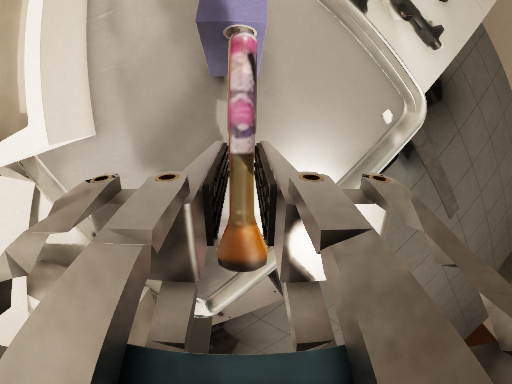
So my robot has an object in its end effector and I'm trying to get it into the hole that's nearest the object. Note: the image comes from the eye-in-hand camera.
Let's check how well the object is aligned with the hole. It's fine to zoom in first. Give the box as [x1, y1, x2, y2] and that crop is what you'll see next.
[180, 0, 370, 190]
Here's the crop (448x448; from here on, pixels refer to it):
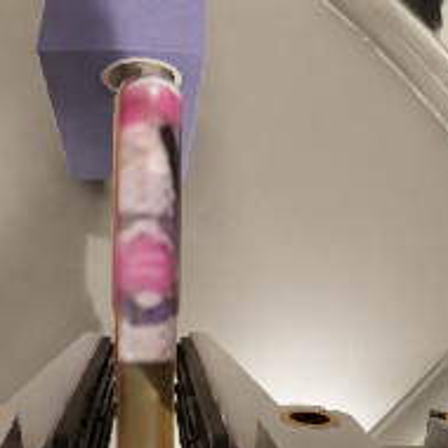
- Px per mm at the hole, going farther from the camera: 2.0
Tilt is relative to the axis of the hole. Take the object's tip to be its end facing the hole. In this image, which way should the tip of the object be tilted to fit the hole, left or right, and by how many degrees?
Right, 2.1 degrees
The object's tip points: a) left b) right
a
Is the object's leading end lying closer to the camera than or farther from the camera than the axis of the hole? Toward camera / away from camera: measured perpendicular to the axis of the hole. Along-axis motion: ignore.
Closer
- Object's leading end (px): [149, 83]
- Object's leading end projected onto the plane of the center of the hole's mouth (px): [151, 50]
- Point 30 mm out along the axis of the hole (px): [135, 167]
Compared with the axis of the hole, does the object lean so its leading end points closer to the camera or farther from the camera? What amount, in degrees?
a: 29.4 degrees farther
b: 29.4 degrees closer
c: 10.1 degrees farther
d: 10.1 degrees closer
d
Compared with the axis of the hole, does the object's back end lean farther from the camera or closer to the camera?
Farther
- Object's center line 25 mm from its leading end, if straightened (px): [144, 166]
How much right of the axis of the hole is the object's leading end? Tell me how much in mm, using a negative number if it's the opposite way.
2.2
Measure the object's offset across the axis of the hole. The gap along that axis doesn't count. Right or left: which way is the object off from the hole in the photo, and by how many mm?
Right, 2.2 mm
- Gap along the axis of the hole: 11.4 mm
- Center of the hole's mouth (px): [141, 78]
